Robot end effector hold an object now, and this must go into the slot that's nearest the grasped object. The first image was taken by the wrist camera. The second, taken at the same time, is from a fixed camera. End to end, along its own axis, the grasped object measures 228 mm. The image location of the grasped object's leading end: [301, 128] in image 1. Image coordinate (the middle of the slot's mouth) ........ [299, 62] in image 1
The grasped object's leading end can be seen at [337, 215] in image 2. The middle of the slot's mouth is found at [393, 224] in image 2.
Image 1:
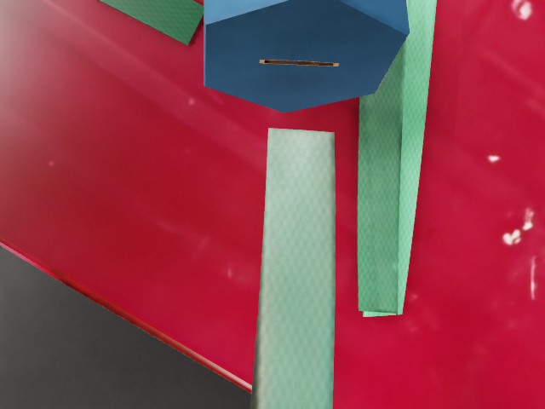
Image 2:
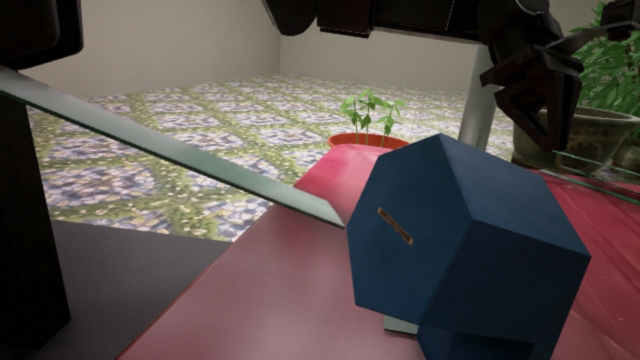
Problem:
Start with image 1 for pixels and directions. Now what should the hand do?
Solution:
Tilt the object's tail end 5 degrees right and 6 degrees away from the camera, pivoting on its leading end. Shift the object 2 mm towards the camera. Then guide it straight in.
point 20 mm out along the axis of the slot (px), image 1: [302, 136]
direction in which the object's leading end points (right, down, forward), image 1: [0.08, -0.91, 0.41]
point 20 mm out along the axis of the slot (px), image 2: [329, 206]
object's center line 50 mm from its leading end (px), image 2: [136, 131]
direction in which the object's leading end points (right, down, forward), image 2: [0.87, 0.39, 0.30]
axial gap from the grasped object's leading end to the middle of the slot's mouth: 17 mm
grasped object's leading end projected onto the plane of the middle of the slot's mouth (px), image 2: [391, 229]
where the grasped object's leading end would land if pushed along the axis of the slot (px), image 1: [299, 66]
